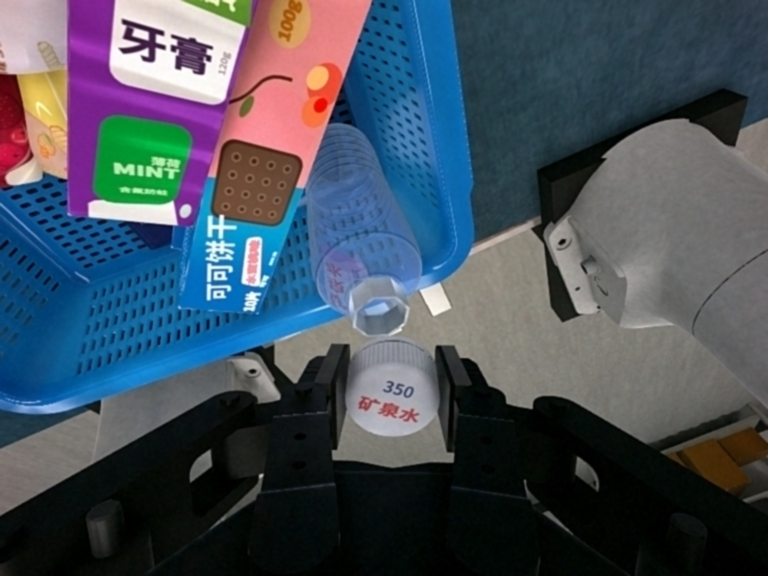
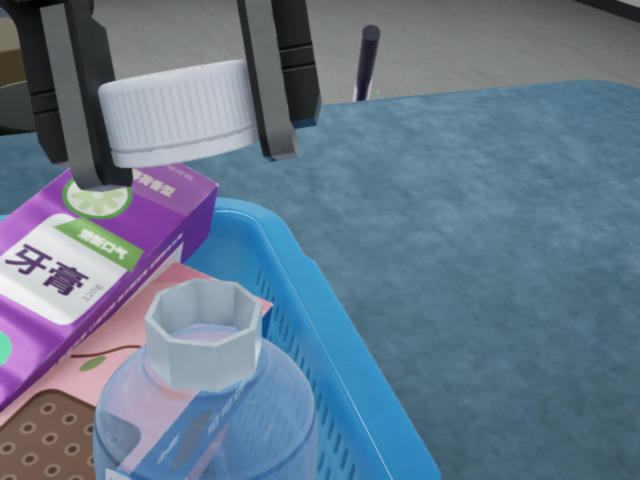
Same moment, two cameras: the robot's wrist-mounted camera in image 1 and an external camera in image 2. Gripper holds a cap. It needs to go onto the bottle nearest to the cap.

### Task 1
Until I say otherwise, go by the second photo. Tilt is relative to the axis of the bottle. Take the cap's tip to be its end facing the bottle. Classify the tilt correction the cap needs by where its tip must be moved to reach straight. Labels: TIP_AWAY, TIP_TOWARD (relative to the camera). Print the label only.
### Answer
TIP_AWAY
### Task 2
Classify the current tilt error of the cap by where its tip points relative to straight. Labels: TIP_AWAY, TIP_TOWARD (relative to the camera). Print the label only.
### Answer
TIP_TOWARD
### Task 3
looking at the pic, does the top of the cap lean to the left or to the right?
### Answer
left
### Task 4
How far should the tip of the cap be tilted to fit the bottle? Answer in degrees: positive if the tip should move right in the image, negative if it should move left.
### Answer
-11°
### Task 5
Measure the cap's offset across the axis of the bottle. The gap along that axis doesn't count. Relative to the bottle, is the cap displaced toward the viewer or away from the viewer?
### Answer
Away from the viewer
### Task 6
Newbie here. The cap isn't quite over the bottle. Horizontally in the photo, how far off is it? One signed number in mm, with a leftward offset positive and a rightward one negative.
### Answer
+2.4 mm
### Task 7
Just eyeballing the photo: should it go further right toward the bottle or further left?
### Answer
It should go further right.
